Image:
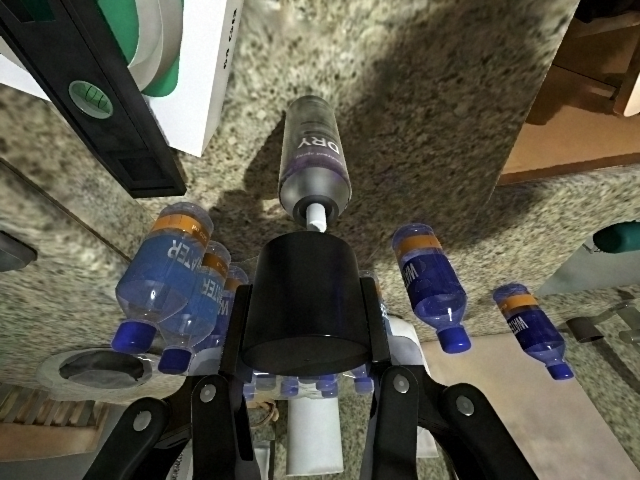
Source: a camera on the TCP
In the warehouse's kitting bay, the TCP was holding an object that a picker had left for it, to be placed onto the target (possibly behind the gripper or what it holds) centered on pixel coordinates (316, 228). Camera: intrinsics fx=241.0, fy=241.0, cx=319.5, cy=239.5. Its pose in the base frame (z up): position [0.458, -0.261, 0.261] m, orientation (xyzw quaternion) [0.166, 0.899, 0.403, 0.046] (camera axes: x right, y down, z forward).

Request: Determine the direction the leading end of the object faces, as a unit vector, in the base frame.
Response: [-0.01, 0.01, -1.00]
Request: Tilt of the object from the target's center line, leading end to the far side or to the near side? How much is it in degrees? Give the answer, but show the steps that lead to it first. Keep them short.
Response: If it were straight, the object would be seen about 54° from end-on
It's seen about 54° from end-on
Its tail end leans 54 - 54 = 0°
Answer: 0°
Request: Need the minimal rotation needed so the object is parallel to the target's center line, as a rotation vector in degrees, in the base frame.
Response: [0, -1, 0]
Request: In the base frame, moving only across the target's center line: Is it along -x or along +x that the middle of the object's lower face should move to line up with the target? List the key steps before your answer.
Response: Move right ≈ 6.0 mm, along [-0.94, 0.33, 0.00]
Move to the far side ≈ 1.1 mm, along [0.33, 0.94, 0.00]
x: 6.0 × -0.94 + 1.1 × 0.33 = -5.3 mm
Answer: -x
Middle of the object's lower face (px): (307, 264)
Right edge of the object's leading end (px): (356, 263)
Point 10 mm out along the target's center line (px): (317, 241)
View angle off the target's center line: 45°
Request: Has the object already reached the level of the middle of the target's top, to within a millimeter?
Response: No
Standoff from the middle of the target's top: 27.4 mm
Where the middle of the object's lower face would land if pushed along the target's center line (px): (306, 227)
